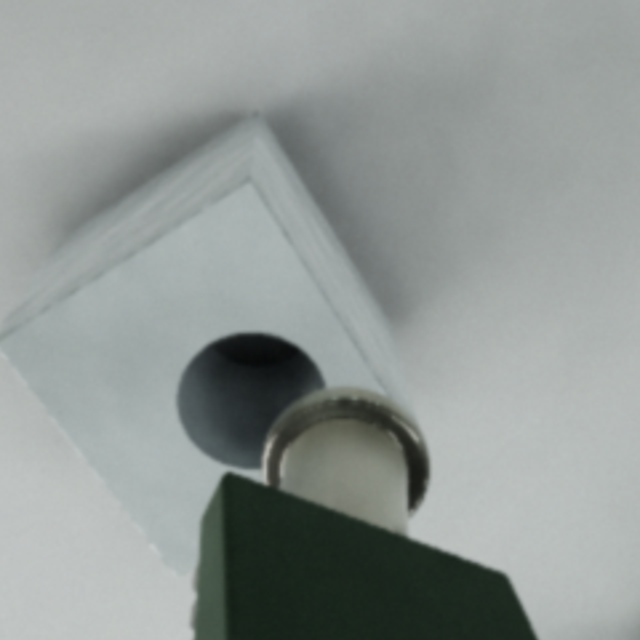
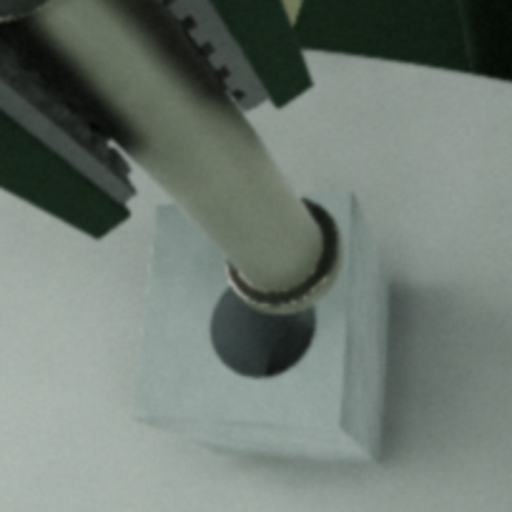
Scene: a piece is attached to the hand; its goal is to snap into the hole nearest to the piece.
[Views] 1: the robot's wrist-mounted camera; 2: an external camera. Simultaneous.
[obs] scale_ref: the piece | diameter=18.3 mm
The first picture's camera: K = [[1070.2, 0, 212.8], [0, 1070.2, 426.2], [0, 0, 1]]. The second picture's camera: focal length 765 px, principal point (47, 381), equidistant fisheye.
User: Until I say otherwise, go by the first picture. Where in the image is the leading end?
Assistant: (345, 459)
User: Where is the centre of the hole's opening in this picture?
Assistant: (252, 403)
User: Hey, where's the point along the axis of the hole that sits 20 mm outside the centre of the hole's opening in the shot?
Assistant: (247, 470)
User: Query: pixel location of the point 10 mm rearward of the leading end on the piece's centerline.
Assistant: (342, 502)
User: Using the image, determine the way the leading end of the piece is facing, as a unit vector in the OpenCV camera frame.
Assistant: [0.15, -0.42, 0.90]
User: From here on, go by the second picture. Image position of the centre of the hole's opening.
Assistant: (262, 323)
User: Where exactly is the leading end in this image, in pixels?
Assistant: (286, 259)
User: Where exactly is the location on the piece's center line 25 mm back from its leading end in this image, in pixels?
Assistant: (220, 174)
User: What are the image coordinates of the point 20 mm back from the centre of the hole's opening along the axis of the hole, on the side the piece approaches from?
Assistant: (227, 288)
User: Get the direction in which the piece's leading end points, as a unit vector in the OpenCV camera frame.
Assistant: [0.58, 0.29, 0.76]
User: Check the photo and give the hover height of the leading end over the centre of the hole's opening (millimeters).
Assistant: 31.1
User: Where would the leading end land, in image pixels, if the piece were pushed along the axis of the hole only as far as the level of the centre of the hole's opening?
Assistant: (331, 321)
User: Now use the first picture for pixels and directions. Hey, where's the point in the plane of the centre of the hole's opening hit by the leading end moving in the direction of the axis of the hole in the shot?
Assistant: (334, 353)
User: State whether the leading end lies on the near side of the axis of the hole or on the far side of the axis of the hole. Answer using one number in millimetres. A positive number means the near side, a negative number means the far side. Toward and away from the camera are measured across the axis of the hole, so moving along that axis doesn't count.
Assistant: 7.3
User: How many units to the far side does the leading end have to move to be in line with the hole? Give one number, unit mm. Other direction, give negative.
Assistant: 7.3
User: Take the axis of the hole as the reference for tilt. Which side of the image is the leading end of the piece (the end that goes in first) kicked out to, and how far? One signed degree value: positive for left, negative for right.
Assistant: -5°
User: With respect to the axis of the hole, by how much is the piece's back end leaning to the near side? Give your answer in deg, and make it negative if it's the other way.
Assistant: 1
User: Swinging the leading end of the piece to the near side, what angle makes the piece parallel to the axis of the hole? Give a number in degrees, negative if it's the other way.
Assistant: 1
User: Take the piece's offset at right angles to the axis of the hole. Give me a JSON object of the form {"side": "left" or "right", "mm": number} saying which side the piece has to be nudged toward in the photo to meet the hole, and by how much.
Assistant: {"side": "left", "mm": 11.6}
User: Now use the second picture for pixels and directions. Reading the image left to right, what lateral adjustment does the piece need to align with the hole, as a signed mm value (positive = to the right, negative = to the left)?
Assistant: -13.5 mm
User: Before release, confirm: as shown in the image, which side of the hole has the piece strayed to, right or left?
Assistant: Right
